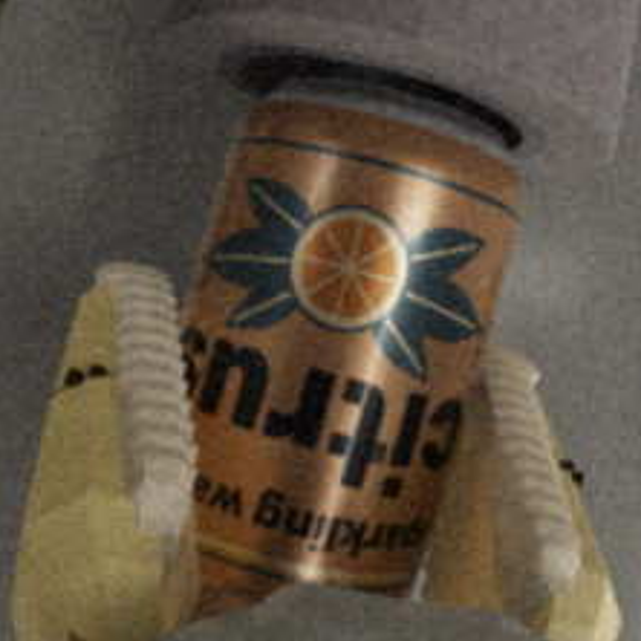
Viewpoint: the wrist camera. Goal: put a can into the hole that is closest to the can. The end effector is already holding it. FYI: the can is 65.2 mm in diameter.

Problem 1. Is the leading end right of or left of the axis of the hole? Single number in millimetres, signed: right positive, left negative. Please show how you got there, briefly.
Leading end at (392, 118), hole at (380, 109)
Gap along the axis ≈ 2.1 mm
Pushed straight in, it lands at (394, 109)
Its miss has a component of 14.0 px right
Scale that way ≈ 4.44 px/mm
Offset = 14.0 / 4.44 = 3.2 mm
Answer: +3.2
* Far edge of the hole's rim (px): (373, 138)
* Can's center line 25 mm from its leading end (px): (363, 226)
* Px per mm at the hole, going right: 4.4
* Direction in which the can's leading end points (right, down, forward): [0.27, -0.94, 0.19]
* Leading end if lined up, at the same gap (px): (377, 118)
